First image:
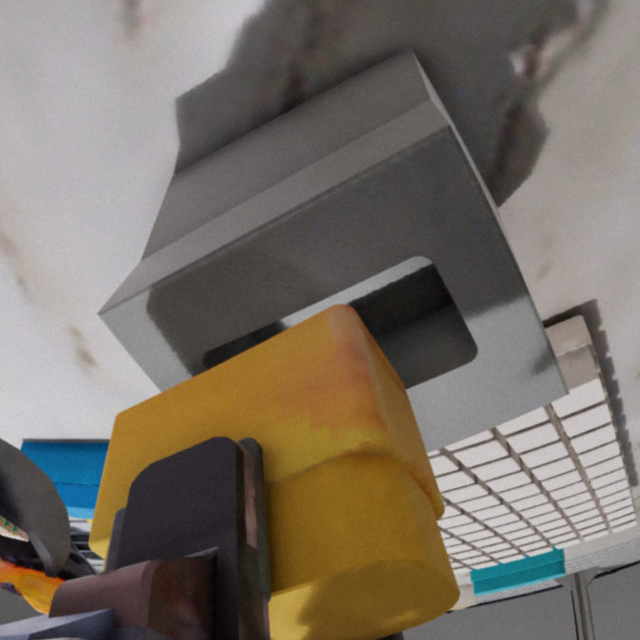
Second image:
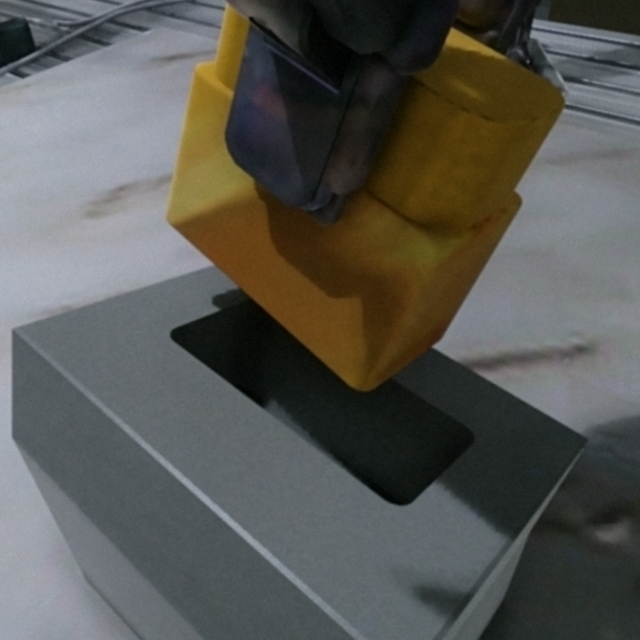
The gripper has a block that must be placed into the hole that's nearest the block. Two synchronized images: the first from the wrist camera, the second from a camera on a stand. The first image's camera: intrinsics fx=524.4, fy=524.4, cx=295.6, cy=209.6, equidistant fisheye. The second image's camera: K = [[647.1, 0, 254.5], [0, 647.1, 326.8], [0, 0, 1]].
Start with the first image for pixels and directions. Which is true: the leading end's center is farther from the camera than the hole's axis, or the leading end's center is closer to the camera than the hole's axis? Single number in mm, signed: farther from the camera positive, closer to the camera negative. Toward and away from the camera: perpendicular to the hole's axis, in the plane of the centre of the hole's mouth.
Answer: 5.0
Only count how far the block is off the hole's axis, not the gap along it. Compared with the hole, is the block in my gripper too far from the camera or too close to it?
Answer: It's too far from the camera.
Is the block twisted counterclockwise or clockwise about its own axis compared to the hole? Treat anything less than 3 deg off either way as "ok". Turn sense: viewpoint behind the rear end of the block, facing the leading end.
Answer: ok
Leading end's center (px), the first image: (256, 409)
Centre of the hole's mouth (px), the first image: (336, 360)
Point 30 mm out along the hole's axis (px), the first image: (327, 445)
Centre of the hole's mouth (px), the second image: (317, 382)
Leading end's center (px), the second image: (300, 274)
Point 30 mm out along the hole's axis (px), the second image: (354, 266)
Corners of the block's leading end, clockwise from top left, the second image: (158, 215), (255, 182), (448, 335), (361, 398)
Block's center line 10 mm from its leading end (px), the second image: (313, 240)
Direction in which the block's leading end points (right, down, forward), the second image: [-0.23, 0.69, 0.69]
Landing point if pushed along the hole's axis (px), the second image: (283, 338)
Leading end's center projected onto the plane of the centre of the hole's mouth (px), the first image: (269, 363)
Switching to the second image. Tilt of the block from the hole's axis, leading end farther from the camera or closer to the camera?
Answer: Farther
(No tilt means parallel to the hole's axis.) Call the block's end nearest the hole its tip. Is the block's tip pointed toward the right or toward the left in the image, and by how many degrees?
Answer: Toward the left, 5°
